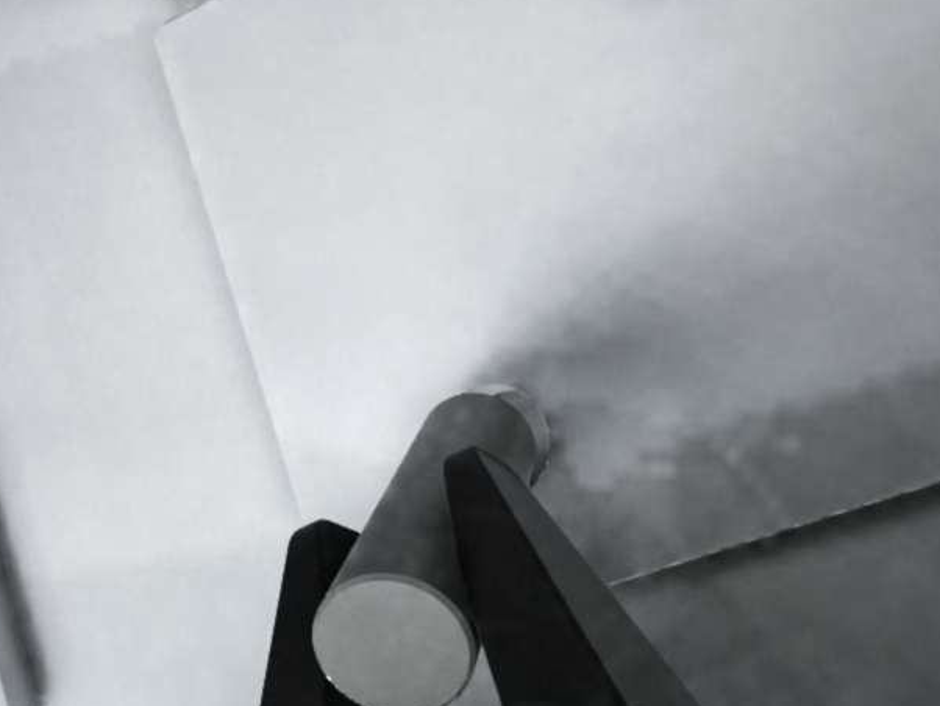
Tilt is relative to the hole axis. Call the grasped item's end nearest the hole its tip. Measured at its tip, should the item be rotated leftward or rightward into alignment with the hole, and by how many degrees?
Rightward, 4°
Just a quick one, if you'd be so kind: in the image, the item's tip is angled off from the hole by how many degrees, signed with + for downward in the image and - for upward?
-24°
